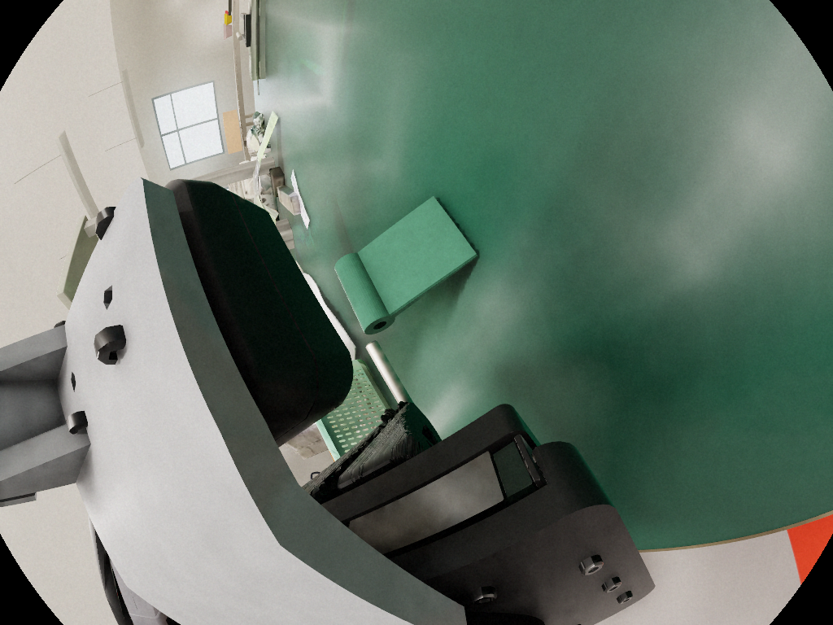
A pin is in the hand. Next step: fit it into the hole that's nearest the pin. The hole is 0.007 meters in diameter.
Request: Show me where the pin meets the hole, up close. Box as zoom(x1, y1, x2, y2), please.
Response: zoom(320, 310, 420, 410)
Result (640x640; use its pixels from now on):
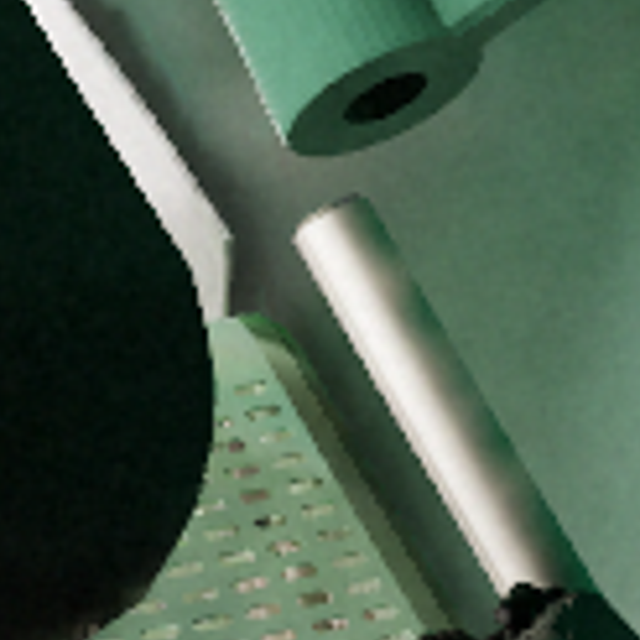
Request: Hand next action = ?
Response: Tilt the pin's rear end 3 deg to the left and 11 deg nearer to the camera, pivoting on its leading end. Move the pin 7.6 mm to the right and 1.1 mm further from the camera. Then push it straight in.
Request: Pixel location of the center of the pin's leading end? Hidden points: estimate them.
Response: [326, 211]
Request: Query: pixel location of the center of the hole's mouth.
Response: [385, 98]
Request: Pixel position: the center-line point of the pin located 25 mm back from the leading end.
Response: [502, 511]
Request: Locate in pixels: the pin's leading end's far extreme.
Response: [330, 217]
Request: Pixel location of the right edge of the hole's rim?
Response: [427, 77]
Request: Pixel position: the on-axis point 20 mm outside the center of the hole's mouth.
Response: [505, 332]
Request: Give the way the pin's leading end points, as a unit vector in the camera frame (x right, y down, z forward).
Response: [-0.51, -0.84, 0.16]
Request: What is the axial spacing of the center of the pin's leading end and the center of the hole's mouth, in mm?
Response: 6.3 mm
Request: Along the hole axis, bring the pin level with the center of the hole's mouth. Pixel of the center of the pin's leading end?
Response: [291, 139]
